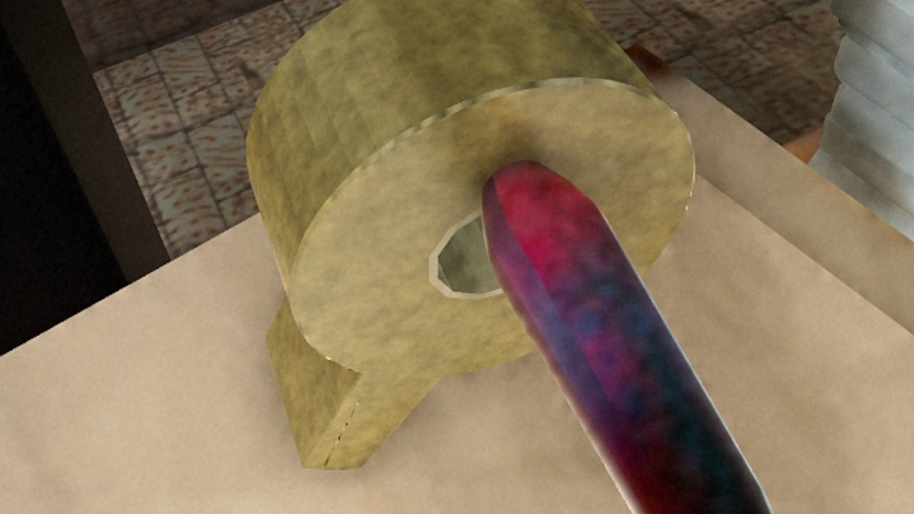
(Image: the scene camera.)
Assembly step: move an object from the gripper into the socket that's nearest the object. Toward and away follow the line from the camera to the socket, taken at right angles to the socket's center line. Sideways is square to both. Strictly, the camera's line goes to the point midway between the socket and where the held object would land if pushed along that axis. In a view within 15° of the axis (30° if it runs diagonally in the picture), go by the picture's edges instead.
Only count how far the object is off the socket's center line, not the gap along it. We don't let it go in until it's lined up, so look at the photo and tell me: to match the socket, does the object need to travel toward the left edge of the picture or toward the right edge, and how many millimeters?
Toward the left edge, 6.7 mm
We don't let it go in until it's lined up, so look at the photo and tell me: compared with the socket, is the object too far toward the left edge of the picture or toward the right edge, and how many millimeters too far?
Toward the right edge, 6.7 mm
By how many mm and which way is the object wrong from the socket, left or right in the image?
6.7 mm right
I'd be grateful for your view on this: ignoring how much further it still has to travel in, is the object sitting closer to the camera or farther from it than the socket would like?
closer
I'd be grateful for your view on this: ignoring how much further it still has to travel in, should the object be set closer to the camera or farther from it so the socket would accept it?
farther
